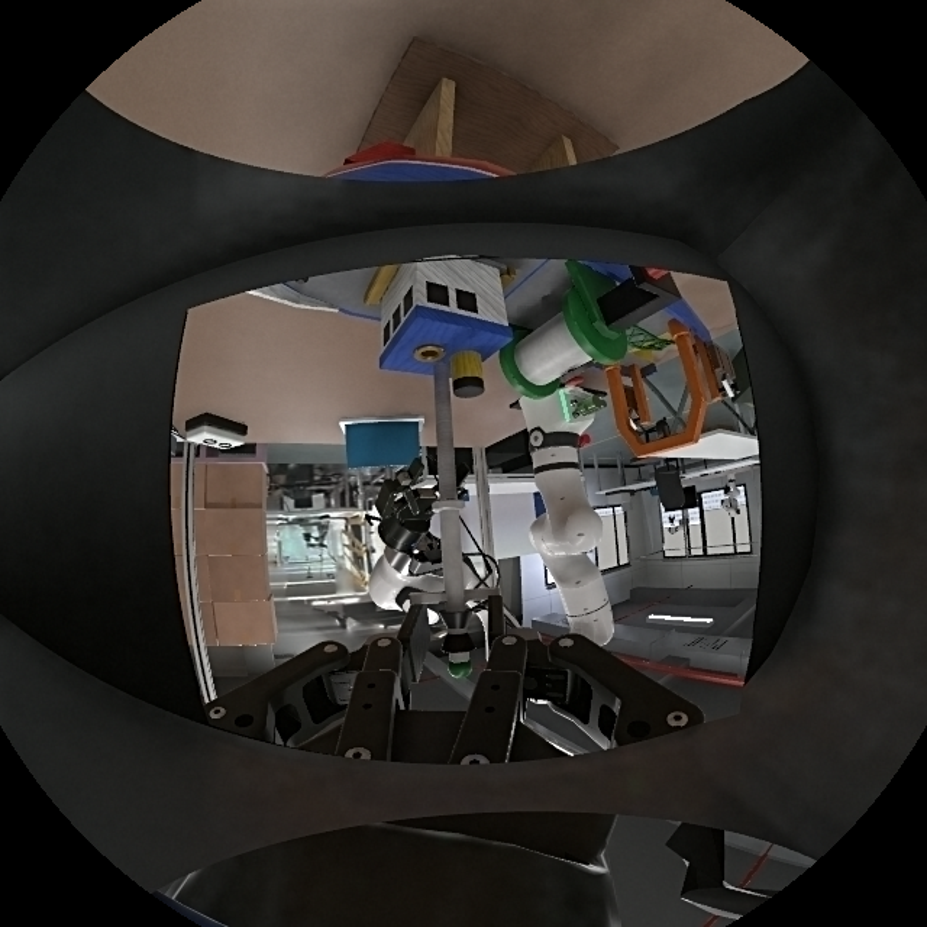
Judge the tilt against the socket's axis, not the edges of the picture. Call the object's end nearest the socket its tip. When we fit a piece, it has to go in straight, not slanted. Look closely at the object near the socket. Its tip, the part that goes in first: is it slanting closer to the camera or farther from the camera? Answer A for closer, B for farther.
B
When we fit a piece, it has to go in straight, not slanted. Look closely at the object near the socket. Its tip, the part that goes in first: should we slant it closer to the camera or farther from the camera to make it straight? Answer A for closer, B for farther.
A
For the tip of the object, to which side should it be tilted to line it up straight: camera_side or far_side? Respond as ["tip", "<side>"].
["tip", "camera_side"]
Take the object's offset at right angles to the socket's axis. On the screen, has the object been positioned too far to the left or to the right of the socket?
It has been positioned too far to the right.
